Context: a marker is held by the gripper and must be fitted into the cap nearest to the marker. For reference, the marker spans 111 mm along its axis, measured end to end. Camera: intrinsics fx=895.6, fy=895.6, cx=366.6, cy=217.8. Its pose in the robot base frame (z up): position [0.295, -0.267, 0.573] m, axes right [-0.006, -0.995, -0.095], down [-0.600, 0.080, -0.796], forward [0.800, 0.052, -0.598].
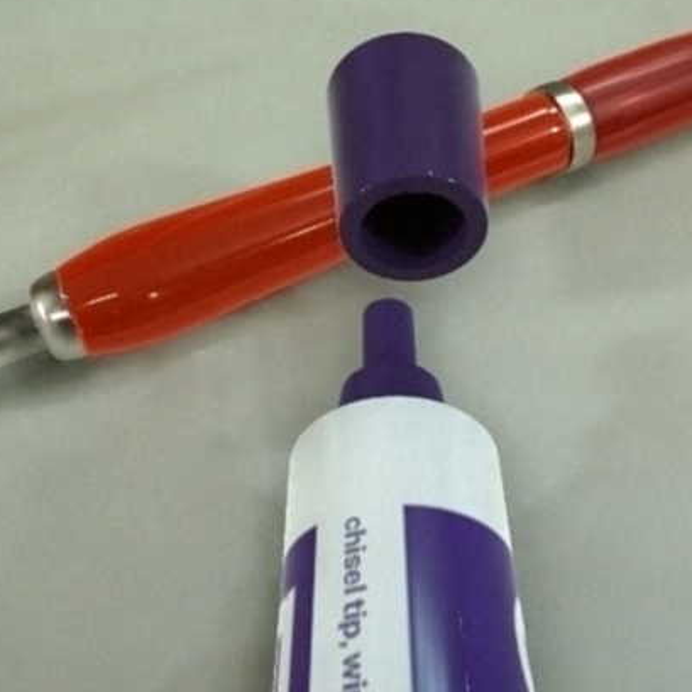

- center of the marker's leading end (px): (387, 303)
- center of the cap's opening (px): (413, 232)
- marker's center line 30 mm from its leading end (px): (398, 588)
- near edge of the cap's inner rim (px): (411, 191)
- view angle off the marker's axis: 43.1°
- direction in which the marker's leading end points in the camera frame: [-0.01, -0.61, 0.79]
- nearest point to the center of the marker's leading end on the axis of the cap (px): (417, 288)
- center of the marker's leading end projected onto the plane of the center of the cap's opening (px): (384, 247)
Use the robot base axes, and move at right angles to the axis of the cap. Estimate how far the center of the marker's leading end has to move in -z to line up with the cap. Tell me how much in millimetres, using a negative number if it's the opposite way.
-1.8
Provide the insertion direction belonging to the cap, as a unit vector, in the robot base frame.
[0.99, 0.00, 0.11]
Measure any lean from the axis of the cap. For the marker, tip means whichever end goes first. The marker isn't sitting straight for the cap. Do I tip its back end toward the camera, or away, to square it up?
Away
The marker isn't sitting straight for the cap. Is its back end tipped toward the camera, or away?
Toward
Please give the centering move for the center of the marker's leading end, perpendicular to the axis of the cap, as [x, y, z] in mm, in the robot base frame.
[-0.2, -3.1, 1.8]
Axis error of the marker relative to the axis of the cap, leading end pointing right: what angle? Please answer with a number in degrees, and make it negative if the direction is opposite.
0.0
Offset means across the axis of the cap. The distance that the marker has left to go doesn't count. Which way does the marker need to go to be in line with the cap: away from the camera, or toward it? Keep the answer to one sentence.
It needs to go toward the camera.
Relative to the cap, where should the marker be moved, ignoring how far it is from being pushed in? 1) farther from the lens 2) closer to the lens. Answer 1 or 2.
2
